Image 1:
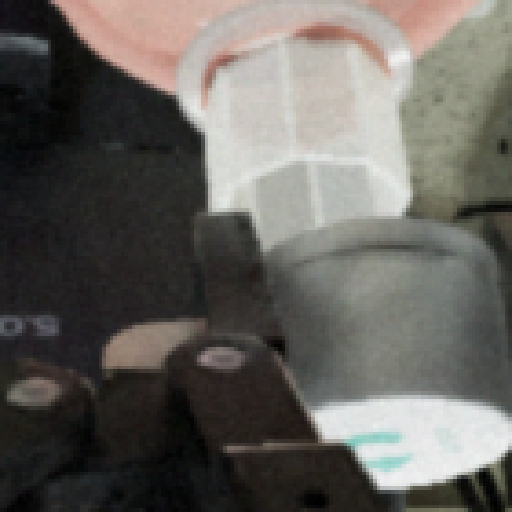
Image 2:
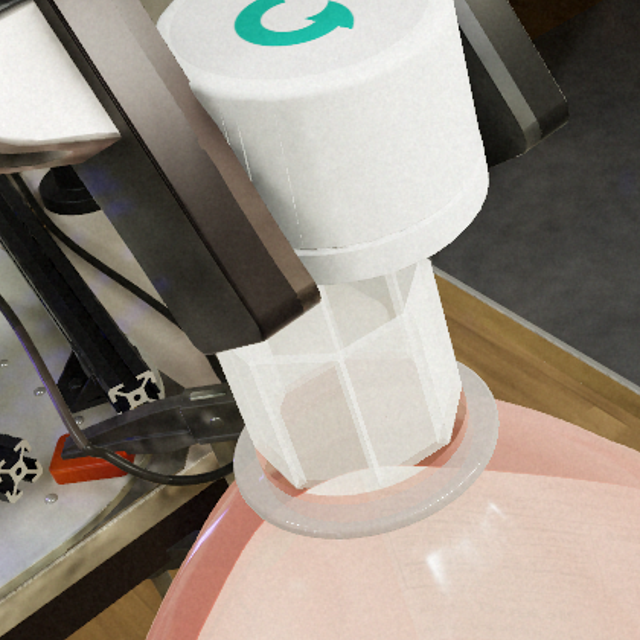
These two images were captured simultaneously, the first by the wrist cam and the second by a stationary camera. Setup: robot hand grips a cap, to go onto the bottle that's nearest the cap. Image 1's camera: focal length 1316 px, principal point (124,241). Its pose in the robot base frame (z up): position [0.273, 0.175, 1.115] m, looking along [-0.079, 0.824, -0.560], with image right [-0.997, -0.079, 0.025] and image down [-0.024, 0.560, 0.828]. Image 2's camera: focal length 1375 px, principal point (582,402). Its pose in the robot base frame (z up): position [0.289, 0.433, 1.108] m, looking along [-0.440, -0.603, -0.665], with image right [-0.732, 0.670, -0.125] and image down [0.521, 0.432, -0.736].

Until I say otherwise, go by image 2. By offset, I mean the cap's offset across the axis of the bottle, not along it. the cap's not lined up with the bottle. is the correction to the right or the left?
to the left

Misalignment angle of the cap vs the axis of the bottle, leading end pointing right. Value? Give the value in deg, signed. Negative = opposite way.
-1

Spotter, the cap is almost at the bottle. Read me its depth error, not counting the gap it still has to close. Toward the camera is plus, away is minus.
-2.7 mm

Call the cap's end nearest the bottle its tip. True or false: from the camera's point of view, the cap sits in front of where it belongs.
False

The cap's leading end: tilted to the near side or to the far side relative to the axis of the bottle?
Far side

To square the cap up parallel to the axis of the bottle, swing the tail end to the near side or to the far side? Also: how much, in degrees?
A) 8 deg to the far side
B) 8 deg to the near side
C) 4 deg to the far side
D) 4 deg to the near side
C
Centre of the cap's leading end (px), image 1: (370,277)
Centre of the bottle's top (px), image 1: (309,213)
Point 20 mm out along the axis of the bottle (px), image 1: (326,347)
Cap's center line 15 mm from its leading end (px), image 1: (383,386)
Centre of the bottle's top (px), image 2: (317,292)
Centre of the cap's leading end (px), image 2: (348,195)
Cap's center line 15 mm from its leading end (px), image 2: (317,79)
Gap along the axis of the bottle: 9.6 mm
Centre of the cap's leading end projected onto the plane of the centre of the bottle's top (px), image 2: (367,264)
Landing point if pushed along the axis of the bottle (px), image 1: (361,215)

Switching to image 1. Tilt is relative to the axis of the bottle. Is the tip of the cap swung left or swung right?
It's swung right.

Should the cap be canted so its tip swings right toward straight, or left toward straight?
Left

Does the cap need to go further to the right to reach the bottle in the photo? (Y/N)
N
